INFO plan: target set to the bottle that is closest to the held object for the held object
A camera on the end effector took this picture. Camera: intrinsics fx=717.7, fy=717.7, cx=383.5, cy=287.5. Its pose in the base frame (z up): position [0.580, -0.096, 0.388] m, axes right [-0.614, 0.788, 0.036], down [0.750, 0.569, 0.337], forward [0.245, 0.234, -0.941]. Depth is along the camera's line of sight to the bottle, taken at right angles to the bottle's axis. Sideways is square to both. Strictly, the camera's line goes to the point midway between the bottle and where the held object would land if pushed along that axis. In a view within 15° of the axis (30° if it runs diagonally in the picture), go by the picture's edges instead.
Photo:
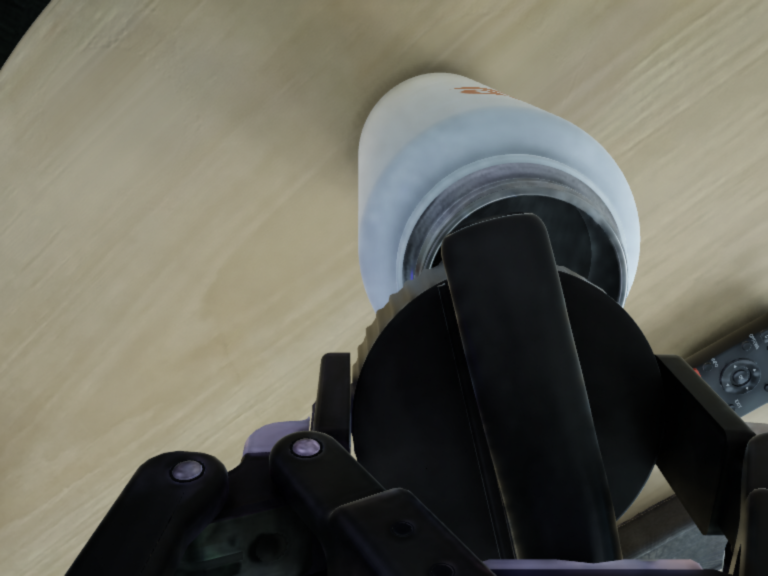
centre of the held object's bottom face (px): (492, 391)
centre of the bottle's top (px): (524, 290)
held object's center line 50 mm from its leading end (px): (544, 479)
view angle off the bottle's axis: 23.8°
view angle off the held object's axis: 20.3°
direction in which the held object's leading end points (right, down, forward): [-0.03, -0.16, 0.99]
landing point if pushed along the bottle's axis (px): (473, 342)
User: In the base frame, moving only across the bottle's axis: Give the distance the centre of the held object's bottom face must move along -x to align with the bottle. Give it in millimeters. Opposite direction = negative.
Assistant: 20.1
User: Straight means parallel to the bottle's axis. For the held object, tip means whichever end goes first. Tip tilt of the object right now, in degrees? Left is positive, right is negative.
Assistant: +4.5°
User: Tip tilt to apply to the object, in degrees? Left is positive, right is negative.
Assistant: -4.5°
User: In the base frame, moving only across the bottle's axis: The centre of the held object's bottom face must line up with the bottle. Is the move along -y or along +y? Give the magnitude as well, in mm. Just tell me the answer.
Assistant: +y, 1.0 mm
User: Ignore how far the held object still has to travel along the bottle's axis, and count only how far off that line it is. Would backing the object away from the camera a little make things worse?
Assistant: Yes
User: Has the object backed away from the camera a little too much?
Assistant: Yes
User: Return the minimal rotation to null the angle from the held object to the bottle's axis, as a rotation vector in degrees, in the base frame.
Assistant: [-7, 8, 0]
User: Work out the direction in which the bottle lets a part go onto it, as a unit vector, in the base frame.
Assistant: [0.00, 0.00, -1.00]
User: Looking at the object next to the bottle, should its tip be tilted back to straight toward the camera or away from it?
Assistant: Its tip should be tilted back toward the camera.
